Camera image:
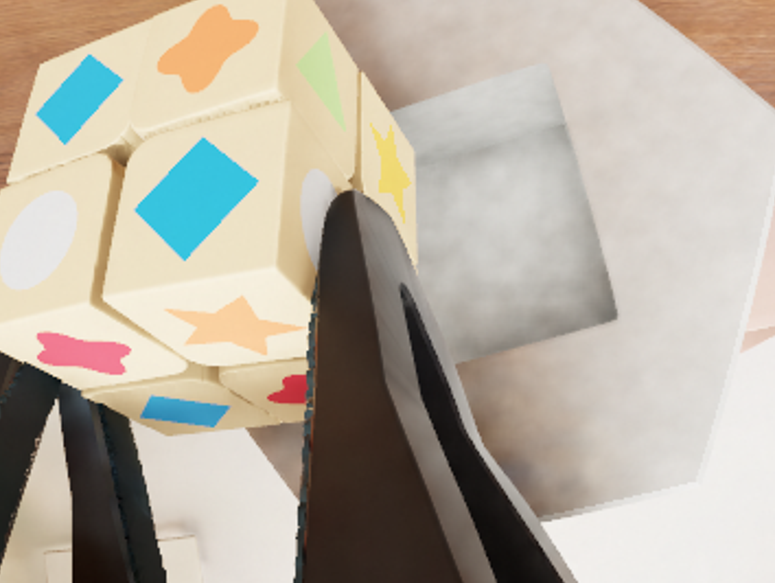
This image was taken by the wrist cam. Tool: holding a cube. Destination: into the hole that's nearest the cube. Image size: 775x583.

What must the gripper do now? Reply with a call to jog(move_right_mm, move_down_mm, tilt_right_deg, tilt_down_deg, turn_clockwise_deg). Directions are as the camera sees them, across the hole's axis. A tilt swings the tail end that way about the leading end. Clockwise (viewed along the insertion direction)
jog(26.3, -14.1, 1, 13, -5)
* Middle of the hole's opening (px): (450, 222)
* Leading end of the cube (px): (290, 293)
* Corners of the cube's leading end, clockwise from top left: (191, 207), (415, 150), (423, 407), (166, 438)
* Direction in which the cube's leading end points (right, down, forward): [0.41, 0.43, 0.81]
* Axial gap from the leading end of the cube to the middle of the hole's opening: 1.33 cm
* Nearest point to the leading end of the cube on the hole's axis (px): (428, 200)
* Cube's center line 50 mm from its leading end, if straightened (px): (116, 216)
